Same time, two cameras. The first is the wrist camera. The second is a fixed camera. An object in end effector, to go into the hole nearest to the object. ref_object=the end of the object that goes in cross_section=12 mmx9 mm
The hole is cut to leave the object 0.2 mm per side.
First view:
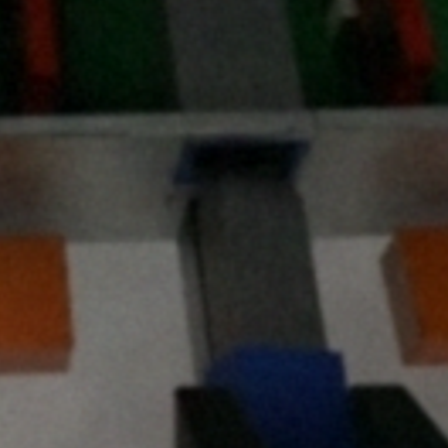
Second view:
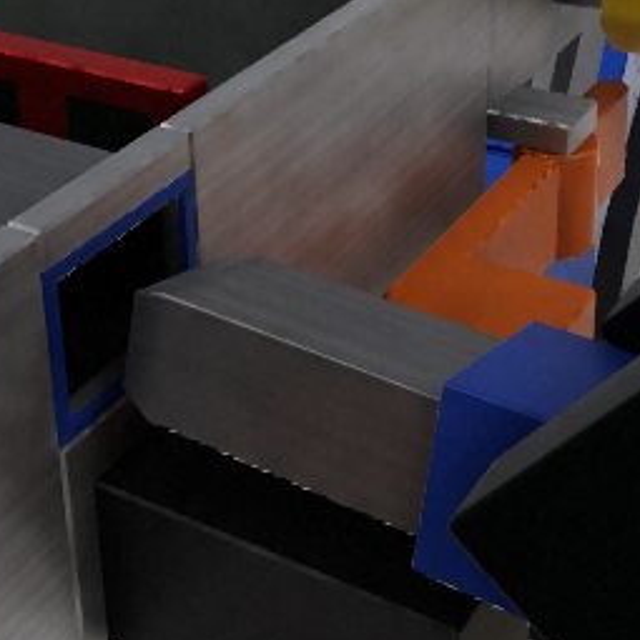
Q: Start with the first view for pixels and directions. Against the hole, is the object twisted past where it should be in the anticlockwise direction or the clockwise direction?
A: clockwise
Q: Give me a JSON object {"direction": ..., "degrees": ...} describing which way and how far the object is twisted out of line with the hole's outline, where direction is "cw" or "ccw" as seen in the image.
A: {"direction": "cw", "degrees": 14}
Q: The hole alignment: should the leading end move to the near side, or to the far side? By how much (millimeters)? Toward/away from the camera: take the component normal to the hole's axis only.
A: near side, 0.4 mm
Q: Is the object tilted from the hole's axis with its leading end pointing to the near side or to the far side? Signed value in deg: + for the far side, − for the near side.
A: -2
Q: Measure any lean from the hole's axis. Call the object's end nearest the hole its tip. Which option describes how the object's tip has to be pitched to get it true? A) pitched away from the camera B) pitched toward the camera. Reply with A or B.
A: A
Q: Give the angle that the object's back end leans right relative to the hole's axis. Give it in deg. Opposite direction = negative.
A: -1
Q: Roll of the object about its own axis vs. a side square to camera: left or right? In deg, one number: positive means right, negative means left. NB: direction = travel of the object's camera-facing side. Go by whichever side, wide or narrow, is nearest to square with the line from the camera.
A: 26
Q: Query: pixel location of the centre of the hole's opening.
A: [241, 163]
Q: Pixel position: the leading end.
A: [246, 186]
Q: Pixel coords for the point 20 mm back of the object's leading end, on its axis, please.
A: [267, 336]
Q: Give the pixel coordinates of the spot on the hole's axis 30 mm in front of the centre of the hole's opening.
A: [277, 387]
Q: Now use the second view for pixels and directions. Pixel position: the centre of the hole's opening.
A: [129, 305]
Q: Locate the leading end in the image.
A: [169, 321]
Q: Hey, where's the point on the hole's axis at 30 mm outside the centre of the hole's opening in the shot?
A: [532, 438]
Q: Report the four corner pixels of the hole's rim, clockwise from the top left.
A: [64, 285], [179, 202], [187, 322], [77, 414]
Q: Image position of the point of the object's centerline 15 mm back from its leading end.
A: [359, 394]
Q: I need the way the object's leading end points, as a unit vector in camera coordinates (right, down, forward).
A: [-0.82, -0.21, 0.53]
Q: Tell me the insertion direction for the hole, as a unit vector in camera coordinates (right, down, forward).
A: [-0.83, -0.17, 0.54]
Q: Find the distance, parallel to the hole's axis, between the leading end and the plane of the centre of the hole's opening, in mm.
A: 3.3 mm
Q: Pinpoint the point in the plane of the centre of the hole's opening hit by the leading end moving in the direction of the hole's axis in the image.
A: [131, 308]
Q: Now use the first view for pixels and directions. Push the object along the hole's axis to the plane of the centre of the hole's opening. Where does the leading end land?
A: [242, 164]
